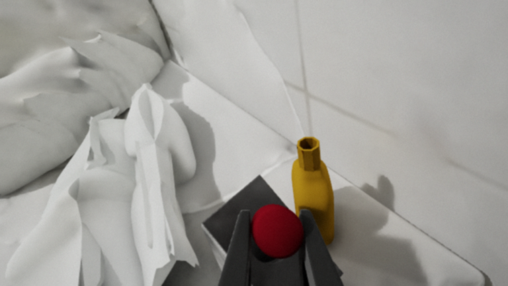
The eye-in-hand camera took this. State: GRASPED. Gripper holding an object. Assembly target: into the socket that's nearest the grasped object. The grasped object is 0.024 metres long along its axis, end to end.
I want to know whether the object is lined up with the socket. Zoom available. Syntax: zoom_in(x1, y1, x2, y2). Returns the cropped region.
zoom_in(210, 170, 320, 280)
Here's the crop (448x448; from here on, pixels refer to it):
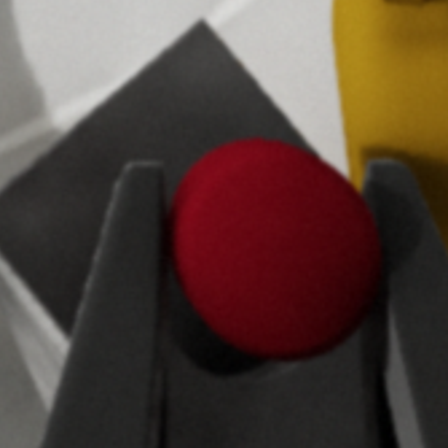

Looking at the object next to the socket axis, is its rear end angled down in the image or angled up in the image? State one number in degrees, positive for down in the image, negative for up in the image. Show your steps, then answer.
Leading end at (262, 239)
20 mm back along its center line: (296, 254)
If it were straight, that would be at (318, 229)
The difference has a component of 25.9 px down in the image
At about 13.62 px/mm, that's 25.9 / 13.62 = 1.9 mm
Its rear end leans asin(1.9 / 20) = 5° that way, so its leading end points up in the image
Answer: 5

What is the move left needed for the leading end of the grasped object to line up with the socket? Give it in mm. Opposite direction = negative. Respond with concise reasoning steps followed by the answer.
Leading end at (262, 239), socket at (240, 290)
Gap along the axis ≈ 28.4 mm
Pushed straight in, it lands at (208, 249)
Its miss has a component of 32.5 px left
Scale that way ≈ 8.98 px/mm
Offset = 32.5 / 8.98 = 3.6 mm
Answer: -3.6

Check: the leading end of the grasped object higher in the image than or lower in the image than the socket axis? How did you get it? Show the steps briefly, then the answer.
Leading end at (262, 239), socket at (240, 290)
Gap along the axis ≈ 28.4 mm
Pushed straight in, it lands at (208, 249)
Its miss has a component of 40.3 px up in the image
Scale that way ≈ 9.53 px/mm
Offset = 40.3 / 9.53 = 4.2 mm
Answer: Higher
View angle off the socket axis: 11 degrees
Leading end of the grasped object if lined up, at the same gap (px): (303, 288)
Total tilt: 7 degrees
